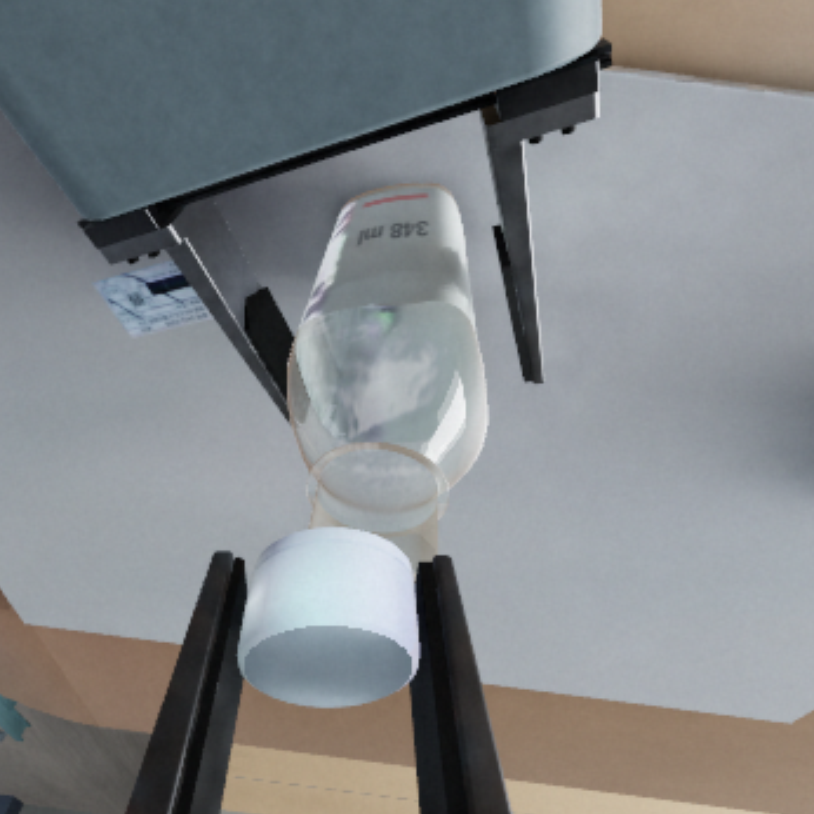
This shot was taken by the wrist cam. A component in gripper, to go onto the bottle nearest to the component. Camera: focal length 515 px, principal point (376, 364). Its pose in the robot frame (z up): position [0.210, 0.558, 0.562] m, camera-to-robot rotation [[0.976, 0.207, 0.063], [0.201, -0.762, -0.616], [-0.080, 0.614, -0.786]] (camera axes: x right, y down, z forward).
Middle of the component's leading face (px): (333, 578)
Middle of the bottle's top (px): (370, 560)
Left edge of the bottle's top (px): (303, 552)
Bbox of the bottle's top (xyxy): [304, 519, 438, 595]
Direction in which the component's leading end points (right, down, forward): [-0.02, -0.57, 0.82]
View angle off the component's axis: 57°
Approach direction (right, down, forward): [0.08, -0.61, 0.79]
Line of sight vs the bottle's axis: 59°
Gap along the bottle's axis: 5.7 mm
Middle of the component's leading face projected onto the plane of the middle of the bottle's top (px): (336, 556)

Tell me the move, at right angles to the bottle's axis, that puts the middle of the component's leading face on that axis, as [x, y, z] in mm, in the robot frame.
[8.3, 0.9, 0.0]

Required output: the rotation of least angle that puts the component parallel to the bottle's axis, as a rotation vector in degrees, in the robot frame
[4, -5, 0]

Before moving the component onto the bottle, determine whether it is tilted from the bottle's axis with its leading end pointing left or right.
Left

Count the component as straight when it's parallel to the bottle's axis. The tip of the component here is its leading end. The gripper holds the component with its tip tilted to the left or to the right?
The tip is tilted to the left.

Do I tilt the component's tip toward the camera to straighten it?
Yes.

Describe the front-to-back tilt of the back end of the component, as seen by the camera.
Leaning toward the camera
